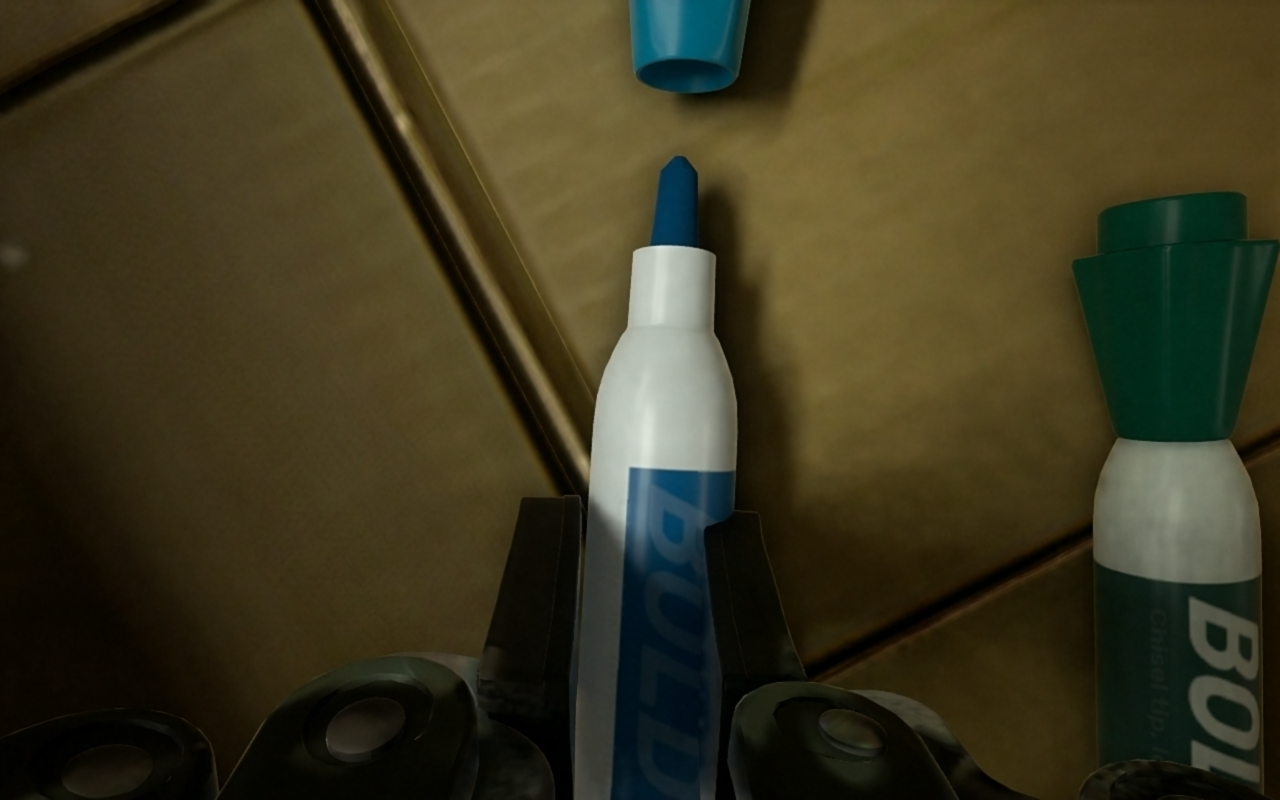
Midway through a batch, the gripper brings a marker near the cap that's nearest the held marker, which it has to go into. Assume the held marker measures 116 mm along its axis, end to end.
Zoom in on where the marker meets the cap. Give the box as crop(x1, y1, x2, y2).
crop(350, 0, 880, 530)
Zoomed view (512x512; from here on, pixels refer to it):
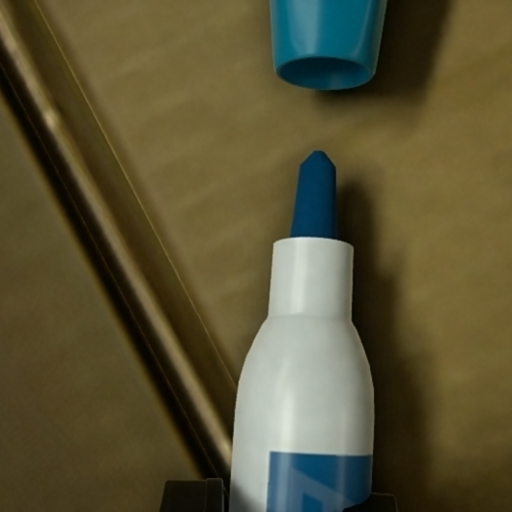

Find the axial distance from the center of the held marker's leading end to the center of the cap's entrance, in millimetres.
8.9 mm

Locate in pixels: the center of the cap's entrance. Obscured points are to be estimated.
[324, 74]

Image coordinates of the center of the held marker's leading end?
[318, 152]

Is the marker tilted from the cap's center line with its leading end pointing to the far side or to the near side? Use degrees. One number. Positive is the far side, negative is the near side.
+6

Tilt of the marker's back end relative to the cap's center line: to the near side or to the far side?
near side

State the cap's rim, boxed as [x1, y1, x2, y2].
[280, 57, 369, 88]

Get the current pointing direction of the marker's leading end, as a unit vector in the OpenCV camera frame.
[0.05, -1.00, 0.03]

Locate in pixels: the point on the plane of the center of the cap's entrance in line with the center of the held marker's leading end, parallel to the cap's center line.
[322, 80]

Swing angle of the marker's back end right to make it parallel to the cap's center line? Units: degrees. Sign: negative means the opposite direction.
0

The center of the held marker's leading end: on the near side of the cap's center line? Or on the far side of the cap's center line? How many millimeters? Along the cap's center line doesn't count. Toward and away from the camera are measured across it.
far side, 2.3 mm

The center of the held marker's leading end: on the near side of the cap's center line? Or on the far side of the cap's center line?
far side

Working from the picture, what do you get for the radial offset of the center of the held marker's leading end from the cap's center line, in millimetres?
2.3 mm
